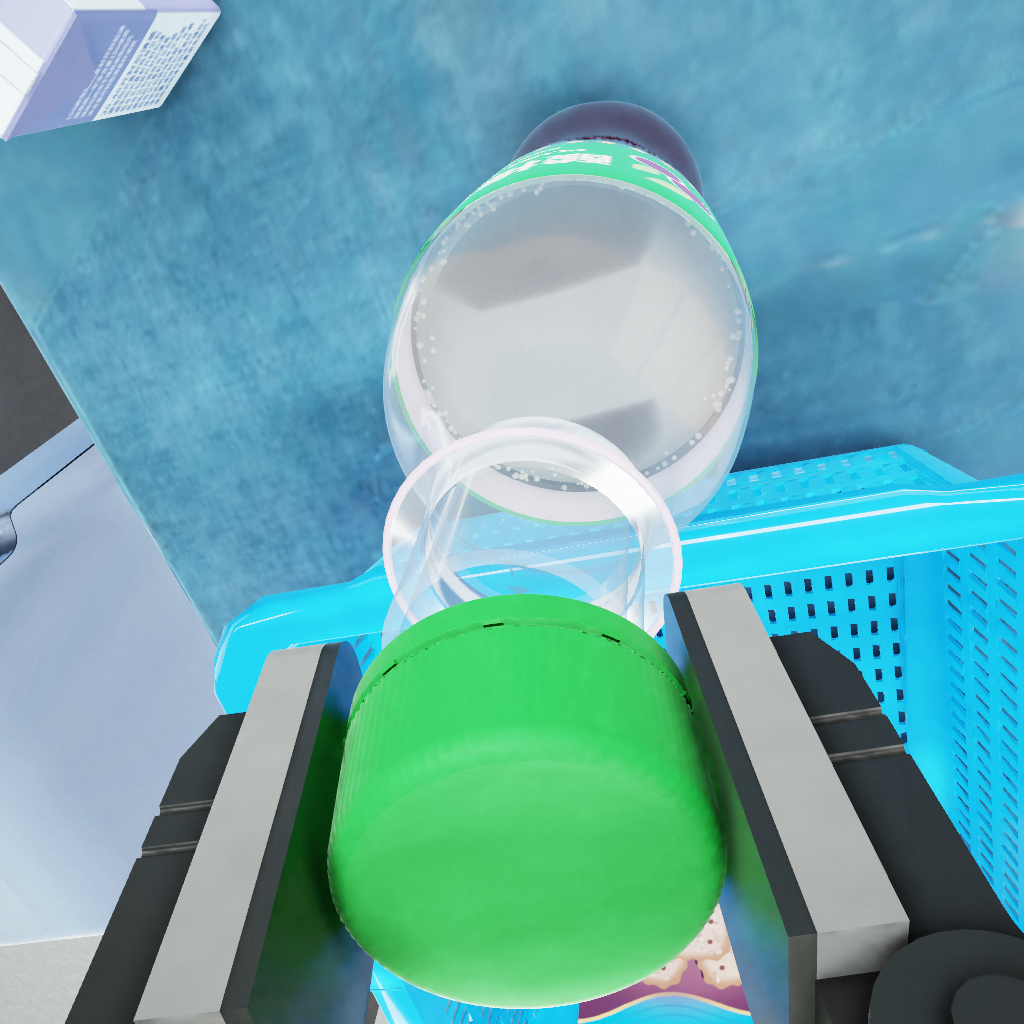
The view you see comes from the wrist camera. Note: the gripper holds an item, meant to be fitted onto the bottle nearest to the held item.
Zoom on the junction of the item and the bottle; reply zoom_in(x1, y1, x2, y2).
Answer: zoom_in(250, 350, 830, 930)
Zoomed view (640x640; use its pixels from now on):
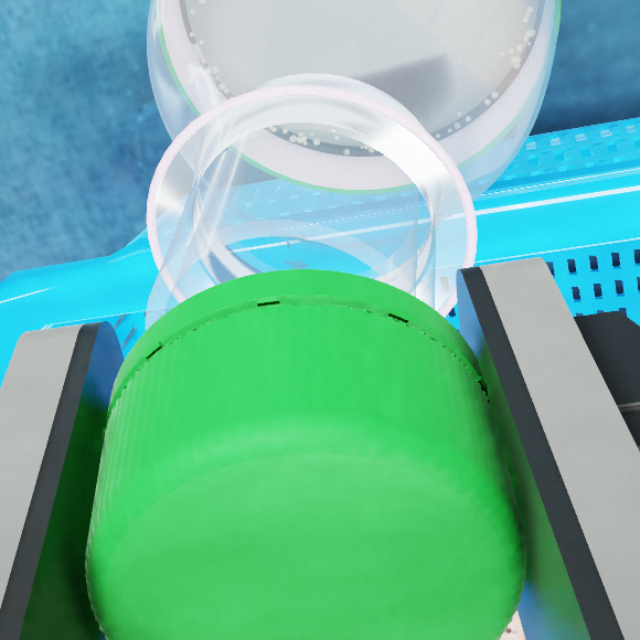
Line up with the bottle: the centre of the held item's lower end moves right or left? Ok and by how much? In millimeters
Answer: 2 mm left
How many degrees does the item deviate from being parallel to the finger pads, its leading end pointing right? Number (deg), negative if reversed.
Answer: 1
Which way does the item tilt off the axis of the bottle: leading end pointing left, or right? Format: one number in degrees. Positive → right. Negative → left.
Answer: -8
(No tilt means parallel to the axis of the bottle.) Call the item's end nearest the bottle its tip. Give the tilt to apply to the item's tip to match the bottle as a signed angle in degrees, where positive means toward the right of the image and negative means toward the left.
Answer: +8°
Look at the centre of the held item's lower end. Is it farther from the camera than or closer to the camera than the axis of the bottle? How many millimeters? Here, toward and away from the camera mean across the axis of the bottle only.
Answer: 3 mm farther
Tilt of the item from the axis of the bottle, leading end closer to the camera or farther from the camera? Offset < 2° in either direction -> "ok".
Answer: ok
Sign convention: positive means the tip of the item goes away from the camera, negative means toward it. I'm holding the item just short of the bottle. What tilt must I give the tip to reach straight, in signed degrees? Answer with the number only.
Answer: -2
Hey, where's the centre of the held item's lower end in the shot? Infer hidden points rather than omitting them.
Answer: (299, 424)
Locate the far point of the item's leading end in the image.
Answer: (275, 554)
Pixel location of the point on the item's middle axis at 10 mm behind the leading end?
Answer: (304, 521)
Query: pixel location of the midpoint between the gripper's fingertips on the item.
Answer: (299, 429)
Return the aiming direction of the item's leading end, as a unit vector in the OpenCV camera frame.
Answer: [-0.02, -0.49, 0.87]
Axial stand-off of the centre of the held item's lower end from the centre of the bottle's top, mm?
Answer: 6 mm
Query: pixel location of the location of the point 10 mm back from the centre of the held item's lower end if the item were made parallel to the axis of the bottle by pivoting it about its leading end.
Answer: (283, 521)
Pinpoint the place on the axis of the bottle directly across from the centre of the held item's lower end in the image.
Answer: (277, 393)
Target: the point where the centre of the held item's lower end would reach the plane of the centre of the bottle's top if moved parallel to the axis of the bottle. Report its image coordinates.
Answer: (308, 372)
